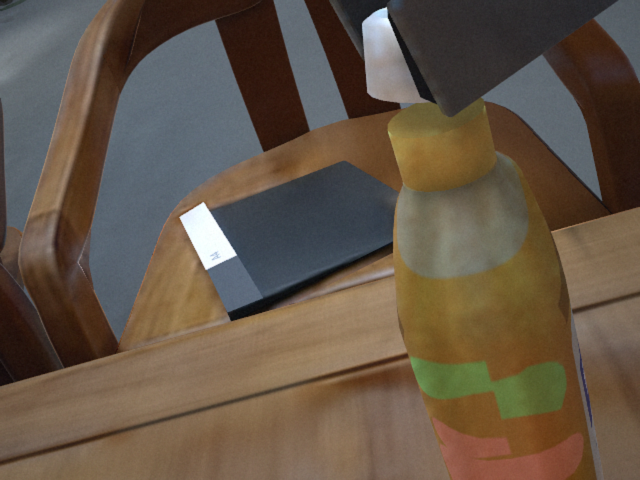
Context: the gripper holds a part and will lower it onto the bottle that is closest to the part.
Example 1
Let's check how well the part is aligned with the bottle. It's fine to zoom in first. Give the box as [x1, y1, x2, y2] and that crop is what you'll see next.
[350, 20, 550, 220]
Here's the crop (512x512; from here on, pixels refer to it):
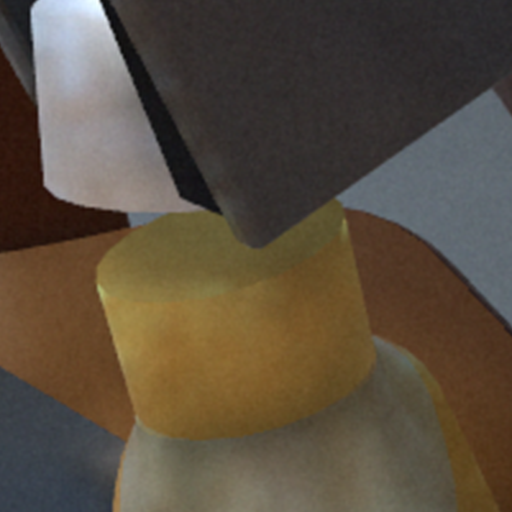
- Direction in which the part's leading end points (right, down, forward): [0.10, 0.90, 0.43]
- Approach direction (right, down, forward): [0.31, 0.82, 0.48]
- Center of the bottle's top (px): (218,242)
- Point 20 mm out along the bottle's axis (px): (168,49)

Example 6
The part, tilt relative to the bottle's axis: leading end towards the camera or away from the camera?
Towards
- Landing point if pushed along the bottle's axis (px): (213,222)

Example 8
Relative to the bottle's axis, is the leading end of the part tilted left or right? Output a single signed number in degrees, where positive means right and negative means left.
-11.8

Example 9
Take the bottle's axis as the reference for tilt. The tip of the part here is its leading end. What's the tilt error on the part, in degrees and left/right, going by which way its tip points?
11.8° left
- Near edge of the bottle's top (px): (231,292)

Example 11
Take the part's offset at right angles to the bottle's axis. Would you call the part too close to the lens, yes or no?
No
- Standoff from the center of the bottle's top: 6 mm
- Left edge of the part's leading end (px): (43,182)
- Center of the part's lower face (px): (199,168)
